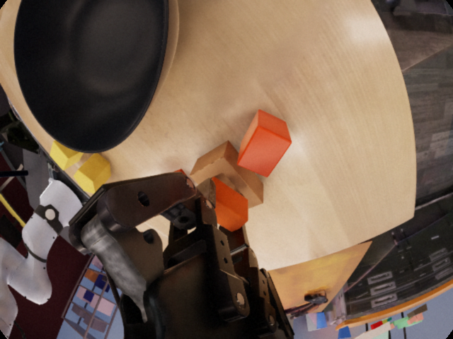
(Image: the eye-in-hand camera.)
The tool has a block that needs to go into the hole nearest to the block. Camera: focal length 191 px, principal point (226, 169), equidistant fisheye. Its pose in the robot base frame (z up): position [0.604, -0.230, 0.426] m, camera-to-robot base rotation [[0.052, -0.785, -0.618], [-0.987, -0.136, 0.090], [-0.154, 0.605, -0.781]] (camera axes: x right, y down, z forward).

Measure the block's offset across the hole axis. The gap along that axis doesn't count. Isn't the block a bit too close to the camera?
Yes
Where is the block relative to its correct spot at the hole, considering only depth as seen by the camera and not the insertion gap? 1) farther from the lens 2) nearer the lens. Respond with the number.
2
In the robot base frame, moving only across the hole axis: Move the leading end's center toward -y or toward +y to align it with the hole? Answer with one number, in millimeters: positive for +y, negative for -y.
+1
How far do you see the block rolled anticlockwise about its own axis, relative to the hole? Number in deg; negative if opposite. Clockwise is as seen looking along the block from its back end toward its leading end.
+17
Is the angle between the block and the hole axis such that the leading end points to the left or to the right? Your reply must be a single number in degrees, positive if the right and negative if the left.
-1
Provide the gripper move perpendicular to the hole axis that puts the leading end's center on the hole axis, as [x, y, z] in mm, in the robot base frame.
[-8.5, 0.7, 0.0]
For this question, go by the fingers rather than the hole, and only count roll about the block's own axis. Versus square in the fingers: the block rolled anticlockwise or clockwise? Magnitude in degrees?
20 degrees anticlockwise
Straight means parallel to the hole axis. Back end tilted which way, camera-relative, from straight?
Toward the camera.
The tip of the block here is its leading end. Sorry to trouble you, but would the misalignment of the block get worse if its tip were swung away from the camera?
Yes
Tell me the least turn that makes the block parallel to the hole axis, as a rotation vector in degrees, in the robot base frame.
[-3, -11, 0]
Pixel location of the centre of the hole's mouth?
(226, 192)
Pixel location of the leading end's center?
(225, 195)
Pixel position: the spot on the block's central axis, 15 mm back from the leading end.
(223, 205)
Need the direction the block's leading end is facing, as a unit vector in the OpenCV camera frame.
[0.10, -0.44, 0.89]
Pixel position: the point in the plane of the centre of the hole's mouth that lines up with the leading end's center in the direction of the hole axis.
(227, 185)
